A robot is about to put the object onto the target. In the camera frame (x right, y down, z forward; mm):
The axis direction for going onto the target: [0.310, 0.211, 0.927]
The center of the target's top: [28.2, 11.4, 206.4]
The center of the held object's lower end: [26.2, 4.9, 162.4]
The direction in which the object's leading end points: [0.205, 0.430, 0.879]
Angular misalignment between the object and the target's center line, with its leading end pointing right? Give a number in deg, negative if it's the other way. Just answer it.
-6
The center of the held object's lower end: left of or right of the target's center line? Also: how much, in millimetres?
Right, 11.8 mm
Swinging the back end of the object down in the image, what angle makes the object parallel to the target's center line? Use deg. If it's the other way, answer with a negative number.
13
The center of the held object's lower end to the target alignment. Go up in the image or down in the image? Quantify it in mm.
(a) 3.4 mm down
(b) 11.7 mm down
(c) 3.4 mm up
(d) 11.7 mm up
c
